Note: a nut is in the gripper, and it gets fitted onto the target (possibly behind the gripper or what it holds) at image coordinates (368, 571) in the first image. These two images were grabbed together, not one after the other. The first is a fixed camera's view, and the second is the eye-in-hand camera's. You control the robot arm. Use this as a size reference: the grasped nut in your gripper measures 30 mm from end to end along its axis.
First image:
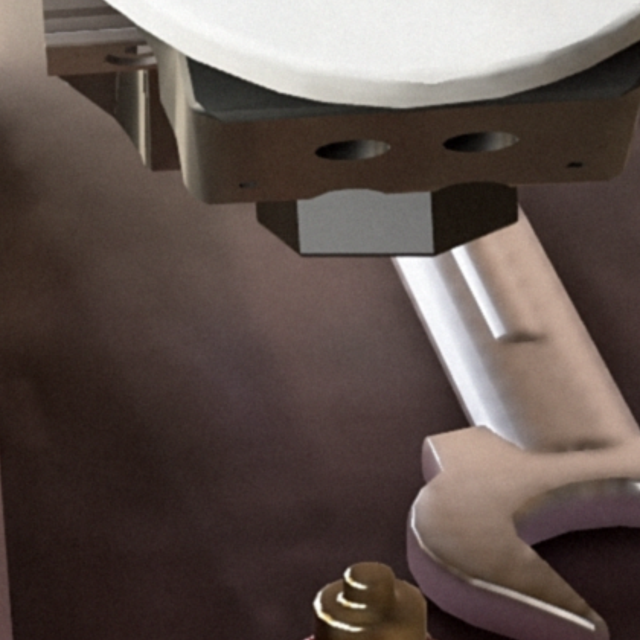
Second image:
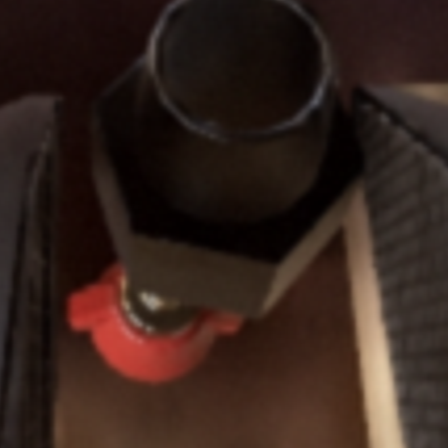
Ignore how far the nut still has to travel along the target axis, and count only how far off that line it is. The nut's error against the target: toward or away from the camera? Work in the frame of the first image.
Away

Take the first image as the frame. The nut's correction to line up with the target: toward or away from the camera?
Toward

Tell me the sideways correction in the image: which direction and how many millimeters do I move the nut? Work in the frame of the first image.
Left, 2.2 mm

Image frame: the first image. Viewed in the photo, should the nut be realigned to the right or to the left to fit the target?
Left

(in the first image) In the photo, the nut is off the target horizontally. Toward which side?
The right side

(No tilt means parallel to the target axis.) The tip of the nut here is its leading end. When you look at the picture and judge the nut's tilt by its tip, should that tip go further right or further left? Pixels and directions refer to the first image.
The tip should go further left.

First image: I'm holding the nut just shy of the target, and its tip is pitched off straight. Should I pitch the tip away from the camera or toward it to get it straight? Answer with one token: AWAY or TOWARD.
AWAY

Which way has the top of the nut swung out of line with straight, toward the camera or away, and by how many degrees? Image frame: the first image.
Away from the camera, 7°

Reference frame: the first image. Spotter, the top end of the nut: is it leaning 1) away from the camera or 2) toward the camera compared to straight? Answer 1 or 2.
1
